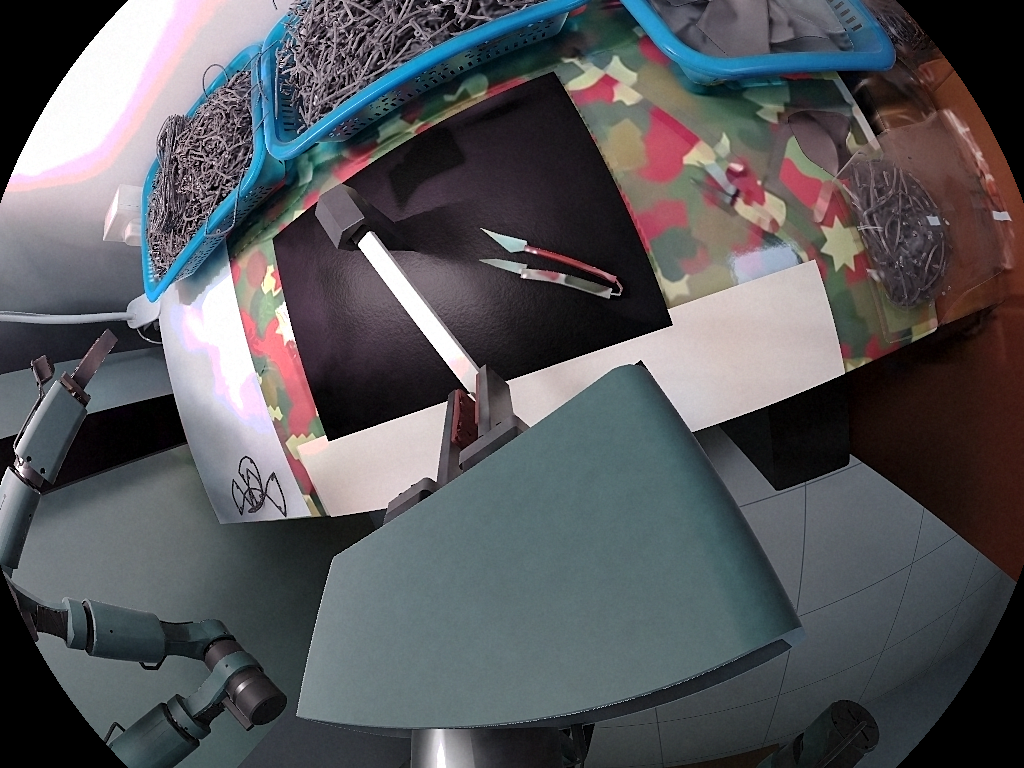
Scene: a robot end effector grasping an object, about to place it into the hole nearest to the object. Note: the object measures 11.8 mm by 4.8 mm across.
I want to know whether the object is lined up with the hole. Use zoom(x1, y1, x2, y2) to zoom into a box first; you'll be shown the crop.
zoom(320, 200, 420, 300)
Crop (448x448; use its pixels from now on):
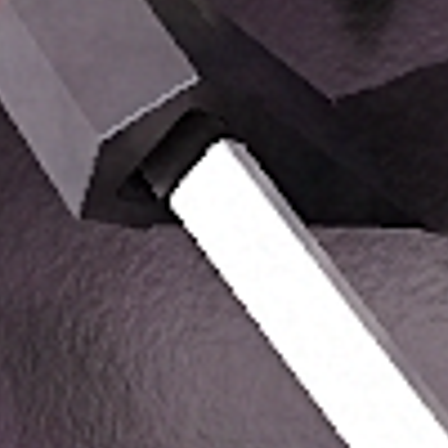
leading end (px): [202, 168]
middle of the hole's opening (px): [170, 158]
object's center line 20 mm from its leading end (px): [282, 276]
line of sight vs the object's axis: 61°
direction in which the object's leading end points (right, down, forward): [-0.62, -0.79, -0.04]
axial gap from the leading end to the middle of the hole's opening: 5.7 mm
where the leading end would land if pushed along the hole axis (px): [182, 140]
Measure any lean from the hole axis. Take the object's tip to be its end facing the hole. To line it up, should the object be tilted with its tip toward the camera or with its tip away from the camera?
Tilt it 3° with its tip away from the camera.
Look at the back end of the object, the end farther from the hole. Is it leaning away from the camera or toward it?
Away
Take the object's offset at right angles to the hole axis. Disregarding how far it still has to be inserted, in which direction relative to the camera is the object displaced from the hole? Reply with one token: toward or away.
toward
